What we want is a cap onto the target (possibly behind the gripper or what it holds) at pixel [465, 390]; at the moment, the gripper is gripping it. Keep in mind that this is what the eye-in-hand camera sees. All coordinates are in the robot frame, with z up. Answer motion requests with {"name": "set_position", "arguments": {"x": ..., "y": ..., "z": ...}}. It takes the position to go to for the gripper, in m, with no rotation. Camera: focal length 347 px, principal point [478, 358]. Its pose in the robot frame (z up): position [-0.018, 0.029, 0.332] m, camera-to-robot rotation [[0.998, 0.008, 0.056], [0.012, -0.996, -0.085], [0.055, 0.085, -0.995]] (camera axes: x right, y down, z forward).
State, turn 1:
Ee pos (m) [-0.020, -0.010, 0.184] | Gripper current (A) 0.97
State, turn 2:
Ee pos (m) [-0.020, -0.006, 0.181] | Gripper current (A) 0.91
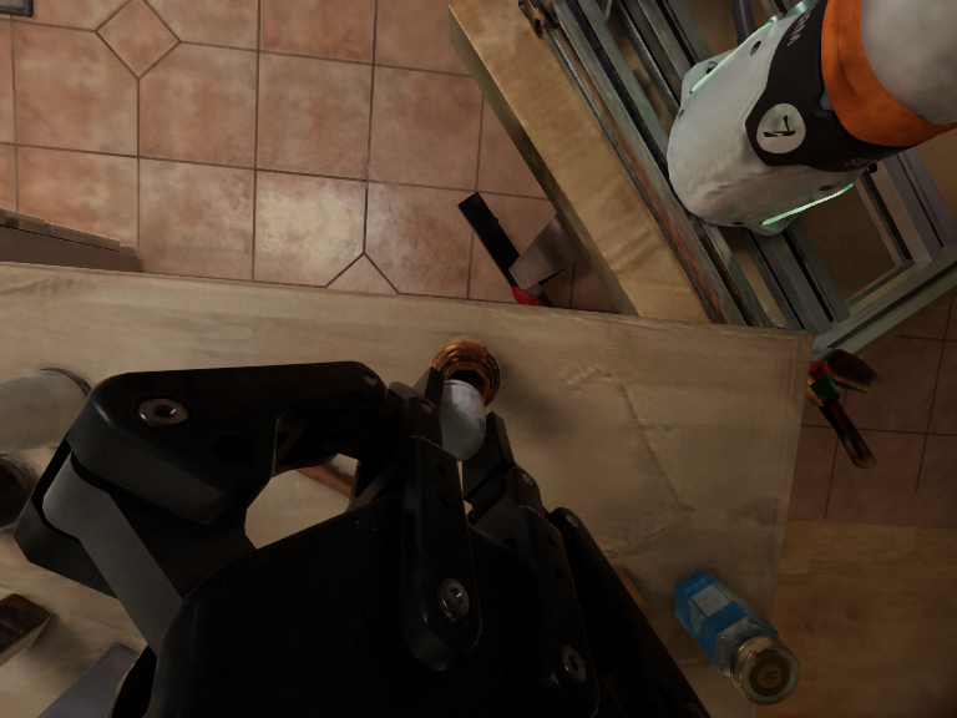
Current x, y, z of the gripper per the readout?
[-0.020, -0.006, 0.181]

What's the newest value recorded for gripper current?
0.91 A

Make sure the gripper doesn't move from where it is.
{"name": "set_position", "arguments": {"x": -0.020, "y": -0.006, "z": 0.181}}

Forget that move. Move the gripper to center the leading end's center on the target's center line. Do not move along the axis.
{"name": "set_position", "arguments": {"x": -0.014, "y": 0.001, "z": 0.181}}

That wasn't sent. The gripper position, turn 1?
[-0.020, -0.010, 0.184]
